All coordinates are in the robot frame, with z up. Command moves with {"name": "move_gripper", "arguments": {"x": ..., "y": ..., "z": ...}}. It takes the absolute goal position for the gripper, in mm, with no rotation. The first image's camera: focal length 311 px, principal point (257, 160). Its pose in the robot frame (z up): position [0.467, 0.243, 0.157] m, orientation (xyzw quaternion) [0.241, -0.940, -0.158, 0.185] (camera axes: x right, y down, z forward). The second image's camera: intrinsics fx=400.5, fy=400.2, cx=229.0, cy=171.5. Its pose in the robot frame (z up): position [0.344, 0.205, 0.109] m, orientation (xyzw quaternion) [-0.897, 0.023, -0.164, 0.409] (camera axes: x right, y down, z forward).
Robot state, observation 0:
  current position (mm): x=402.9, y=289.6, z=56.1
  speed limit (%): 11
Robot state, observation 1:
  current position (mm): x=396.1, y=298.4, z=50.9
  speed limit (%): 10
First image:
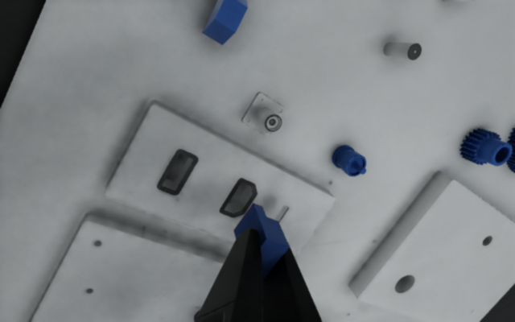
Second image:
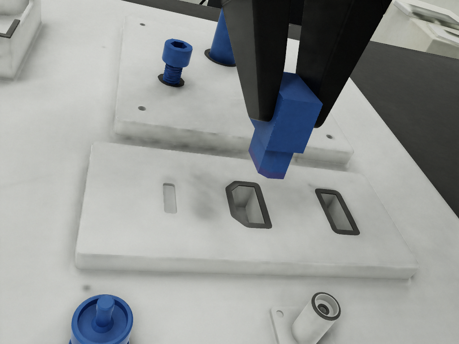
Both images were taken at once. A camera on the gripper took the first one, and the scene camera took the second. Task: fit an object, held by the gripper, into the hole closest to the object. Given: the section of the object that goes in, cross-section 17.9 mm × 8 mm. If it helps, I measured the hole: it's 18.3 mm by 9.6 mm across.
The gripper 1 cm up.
{"name": "move_gripper", "arguments": {"x": 396.1, "y": 298.4, "z": 60.9}}

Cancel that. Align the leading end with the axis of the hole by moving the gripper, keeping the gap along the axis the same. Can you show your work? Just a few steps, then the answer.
Now at x=396.1, y=298.4, z=50.9
Move by x=0.4, y=0.2, z=0.0
x: 396.1 + 0.4 = 396.5
y: 298.4 + 0.2 = 298.6
z: 50.9 + 0.0 = 50.9
Answer: {"name": "move_gripper", "arguments": {"x": 396.5, "y": 298.6, "z": 50.9}}

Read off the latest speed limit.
10%
